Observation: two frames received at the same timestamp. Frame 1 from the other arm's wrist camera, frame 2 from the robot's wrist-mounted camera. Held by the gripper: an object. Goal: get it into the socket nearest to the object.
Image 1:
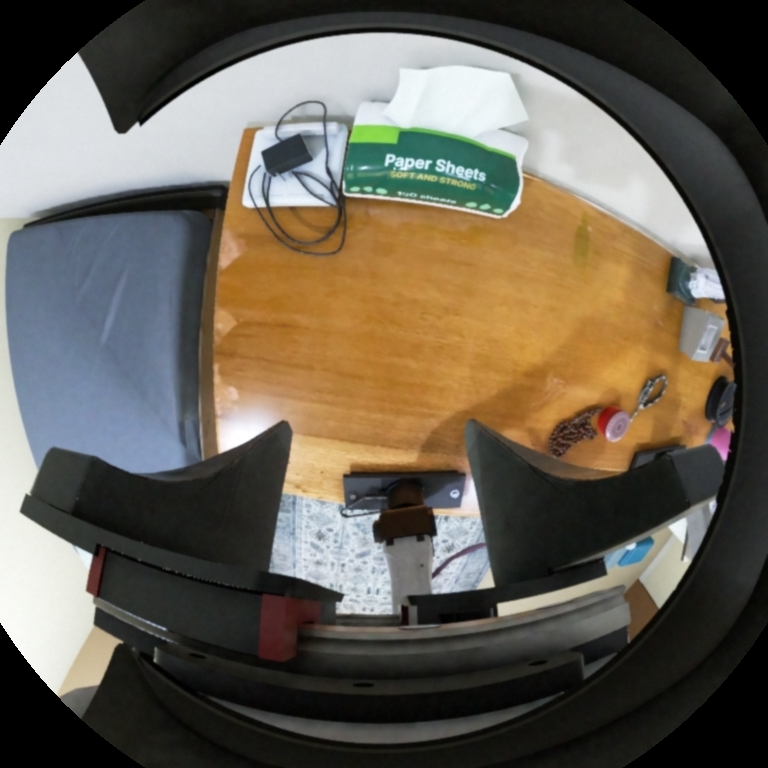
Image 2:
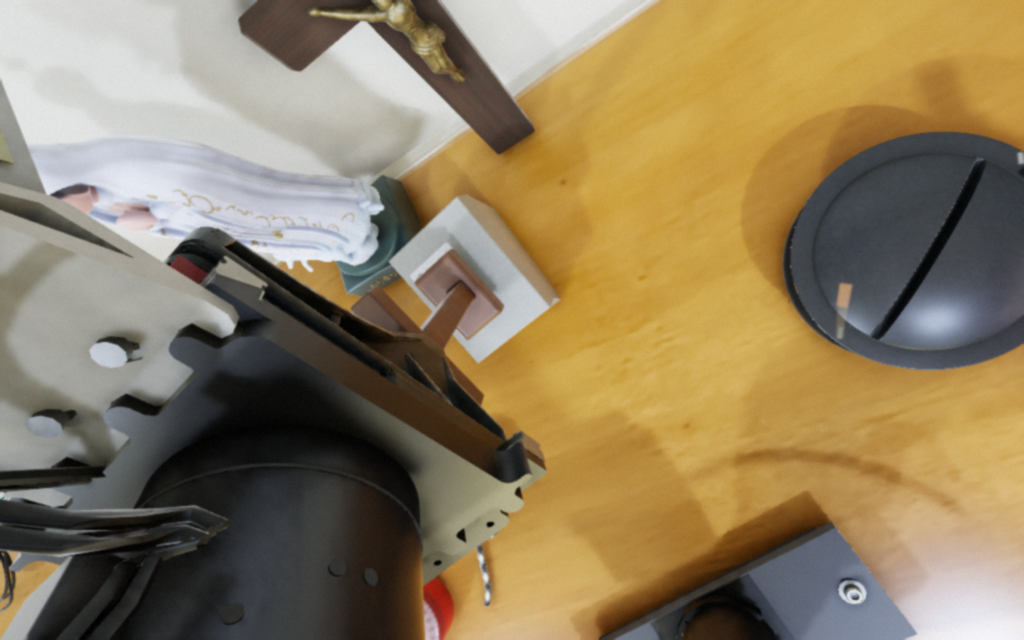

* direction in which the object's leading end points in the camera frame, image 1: [-0.03, -0.66, 0.75]
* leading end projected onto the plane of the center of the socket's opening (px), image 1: (710, 341)
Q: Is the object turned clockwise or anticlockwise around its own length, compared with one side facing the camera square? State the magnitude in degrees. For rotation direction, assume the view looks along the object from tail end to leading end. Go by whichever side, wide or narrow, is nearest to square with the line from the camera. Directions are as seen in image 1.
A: anticlockwise, 16.0°
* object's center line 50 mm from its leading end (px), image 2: (445, 312)
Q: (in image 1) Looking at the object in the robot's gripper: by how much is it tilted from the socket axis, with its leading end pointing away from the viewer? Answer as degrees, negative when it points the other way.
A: -4.4
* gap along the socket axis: 25.8 mm
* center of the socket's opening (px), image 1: (707, 339)
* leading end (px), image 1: (717, 348)
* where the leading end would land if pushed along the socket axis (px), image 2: (471, 284)
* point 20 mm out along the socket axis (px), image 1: (713, 344)
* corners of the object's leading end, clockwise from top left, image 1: (720, 336), (726, 337), (715, 358), (708, 358)
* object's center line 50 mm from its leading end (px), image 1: (732, 364)
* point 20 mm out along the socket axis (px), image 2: (447, 298)
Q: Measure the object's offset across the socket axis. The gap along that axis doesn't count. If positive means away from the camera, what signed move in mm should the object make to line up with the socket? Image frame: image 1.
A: -13.6 mm
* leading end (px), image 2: (461, 292)
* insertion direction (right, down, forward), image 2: [0.18, -0.29, 0.94]
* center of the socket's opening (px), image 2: (455, 291)
